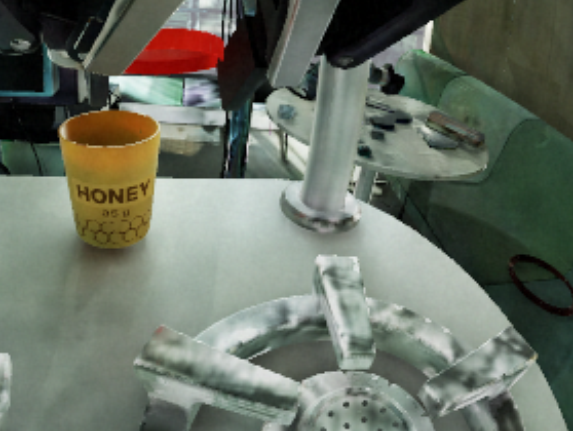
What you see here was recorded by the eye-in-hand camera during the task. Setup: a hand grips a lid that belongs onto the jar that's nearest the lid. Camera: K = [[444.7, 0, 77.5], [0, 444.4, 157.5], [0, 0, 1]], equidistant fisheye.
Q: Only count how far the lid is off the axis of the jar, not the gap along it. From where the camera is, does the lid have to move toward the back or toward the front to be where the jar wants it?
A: back

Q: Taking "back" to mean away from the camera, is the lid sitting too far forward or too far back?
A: too far forward

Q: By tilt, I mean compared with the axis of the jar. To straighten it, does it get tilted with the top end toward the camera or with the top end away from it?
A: Top toward

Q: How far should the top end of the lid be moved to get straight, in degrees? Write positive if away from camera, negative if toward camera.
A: -25°

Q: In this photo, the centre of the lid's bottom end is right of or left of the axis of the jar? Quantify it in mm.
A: right, 22 mm

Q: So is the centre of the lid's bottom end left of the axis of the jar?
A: no

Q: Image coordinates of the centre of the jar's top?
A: (109, 126)

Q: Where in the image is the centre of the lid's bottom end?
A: (162, 63)

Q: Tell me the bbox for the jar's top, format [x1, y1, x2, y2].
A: [57, 109, 161, 147]

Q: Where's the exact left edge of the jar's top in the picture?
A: (58, 127)

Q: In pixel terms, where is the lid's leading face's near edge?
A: (166, 48)

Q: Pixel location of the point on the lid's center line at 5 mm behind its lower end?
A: (161, 51)

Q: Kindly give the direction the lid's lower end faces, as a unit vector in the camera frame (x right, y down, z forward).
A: [0.02, 1.00, 0.00]

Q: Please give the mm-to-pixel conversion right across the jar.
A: 2.3

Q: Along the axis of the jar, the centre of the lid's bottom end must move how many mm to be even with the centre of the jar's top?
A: 30 mm

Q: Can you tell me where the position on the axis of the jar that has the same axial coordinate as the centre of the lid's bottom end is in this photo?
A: (107, 59)

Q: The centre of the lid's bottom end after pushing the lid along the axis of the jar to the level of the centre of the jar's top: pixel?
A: (161, 133)
